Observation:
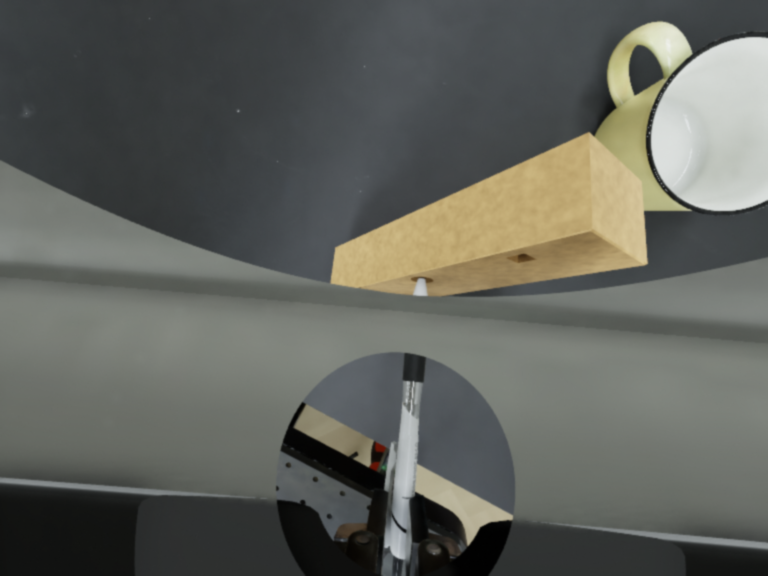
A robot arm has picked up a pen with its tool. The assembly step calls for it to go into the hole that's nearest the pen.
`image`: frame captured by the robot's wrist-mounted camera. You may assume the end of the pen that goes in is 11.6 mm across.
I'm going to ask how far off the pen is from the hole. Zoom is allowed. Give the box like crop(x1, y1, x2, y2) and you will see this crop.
crop(360, 220, 460, 320)
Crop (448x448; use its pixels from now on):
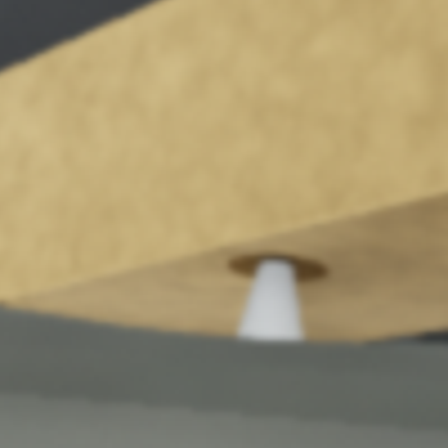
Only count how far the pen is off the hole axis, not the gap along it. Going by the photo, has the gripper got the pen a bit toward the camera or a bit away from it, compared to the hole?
A bit toward the camera, 3.4 mm.
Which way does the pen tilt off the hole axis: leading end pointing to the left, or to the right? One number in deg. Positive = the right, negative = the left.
0
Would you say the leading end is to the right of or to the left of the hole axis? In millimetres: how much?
left, 0.3 mm
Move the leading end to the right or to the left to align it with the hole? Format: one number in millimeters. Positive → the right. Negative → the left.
0.3
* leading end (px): (276, 263)
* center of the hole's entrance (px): (278, 268)
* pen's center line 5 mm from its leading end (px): (272, 304)
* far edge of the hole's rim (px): (277, 281)
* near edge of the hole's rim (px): (279, 255)
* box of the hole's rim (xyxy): [227, 254, 329, 281]
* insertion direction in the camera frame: [0.10, -0.97, 0.23]
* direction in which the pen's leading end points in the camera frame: [0.10, -0.97, 0.21]
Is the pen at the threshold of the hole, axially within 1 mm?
yes
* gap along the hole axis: 0.3 mm
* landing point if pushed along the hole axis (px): (276, 261)
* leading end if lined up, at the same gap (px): (277, 271)
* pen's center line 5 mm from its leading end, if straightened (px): (273, 304)
